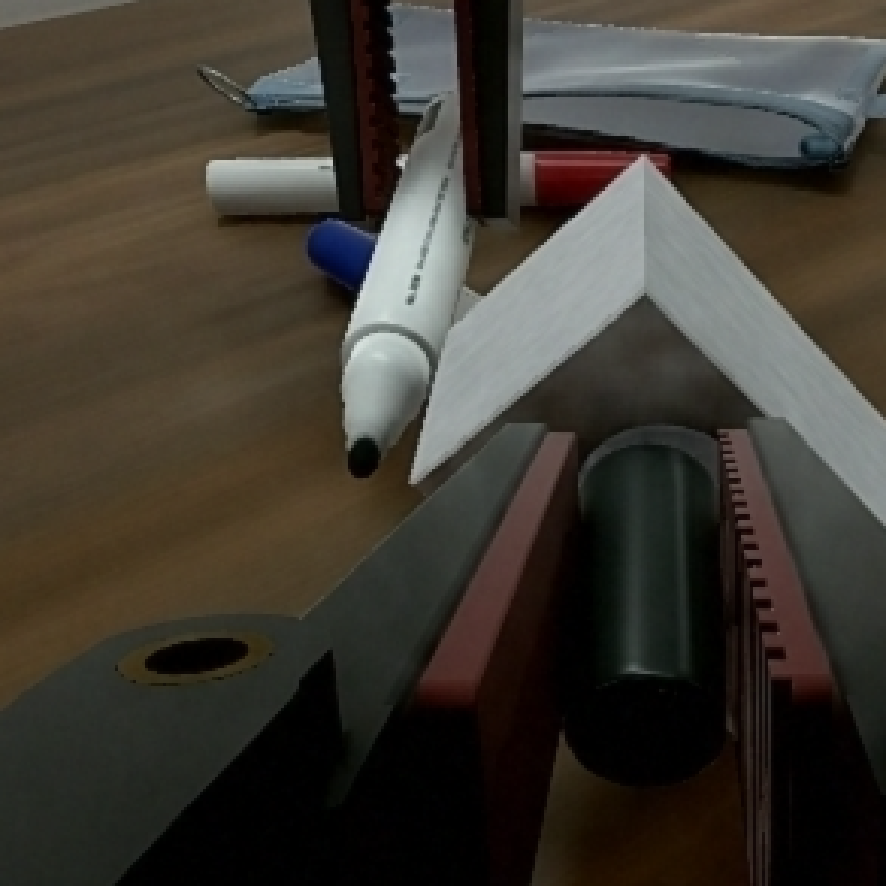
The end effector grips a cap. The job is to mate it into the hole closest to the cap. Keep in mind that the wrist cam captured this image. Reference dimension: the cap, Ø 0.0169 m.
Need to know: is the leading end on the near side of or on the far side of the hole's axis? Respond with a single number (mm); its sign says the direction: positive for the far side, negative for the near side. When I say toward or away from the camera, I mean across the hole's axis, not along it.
-2.4
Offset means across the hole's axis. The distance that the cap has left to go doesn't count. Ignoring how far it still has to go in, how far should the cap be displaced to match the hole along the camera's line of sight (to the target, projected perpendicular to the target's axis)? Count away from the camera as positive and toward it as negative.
+2.4 mm
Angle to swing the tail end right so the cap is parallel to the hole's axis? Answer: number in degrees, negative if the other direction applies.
1
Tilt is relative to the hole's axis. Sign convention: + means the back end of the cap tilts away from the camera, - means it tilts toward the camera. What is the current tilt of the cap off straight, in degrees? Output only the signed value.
-2
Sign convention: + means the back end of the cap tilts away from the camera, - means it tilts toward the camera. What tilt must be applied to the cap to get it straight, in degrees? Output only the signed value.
+2
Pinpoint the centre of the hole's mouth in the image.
(660, 498)
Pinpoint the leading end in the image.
(648, 502)
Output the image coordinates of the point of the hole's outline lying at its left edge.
(573, 500)
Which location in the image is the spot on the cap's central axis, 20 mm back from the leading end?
(647, 612)
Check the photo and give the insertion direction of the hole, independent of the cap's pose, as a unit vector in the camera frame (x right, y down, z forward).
[-0.02, -0.66, 0.75]
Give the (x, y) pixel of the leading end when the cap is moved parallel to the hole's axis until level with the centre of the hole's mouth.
(648, 482)
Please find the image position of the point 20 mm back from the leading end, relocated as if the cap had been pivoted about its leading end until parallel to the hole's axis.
(649, 618)
